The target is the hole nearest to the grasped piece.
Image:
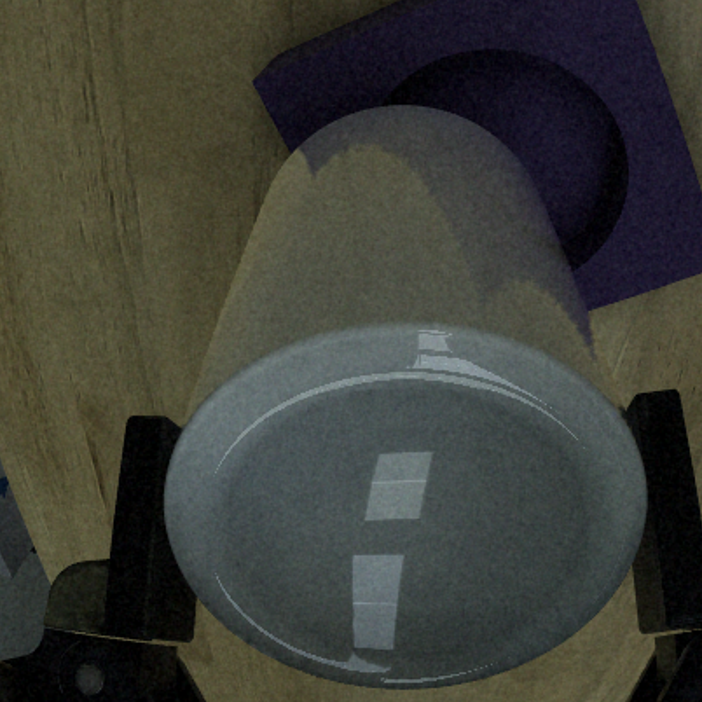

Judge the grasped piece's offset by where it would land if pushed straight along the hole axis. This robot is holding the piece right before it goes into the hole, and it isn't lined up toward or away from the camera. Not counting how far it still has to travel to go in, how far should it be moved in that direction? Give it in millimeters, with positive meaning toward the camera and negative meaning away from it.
+11 mm
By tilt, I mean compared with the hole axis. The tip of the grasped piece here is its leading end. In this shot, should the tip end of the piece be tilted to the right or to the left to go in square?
It should be tilted to the right.
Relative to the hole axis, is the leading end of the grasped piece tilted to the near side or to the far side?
far side
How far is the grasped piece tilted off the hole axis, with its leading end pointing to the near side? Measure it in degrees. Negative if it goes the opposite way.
-14
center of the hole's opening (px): (494, 180)
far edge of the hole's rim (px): (472, 291)
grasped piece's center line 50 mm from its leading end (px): (404, 321)
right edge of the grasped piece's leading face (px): (546, 268)
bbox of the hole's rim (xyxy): [361, 49, 628, 293]
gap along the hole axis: 32 mm
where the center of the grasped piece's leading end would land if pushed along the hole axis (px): (416, 199)
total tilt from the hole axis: 15°
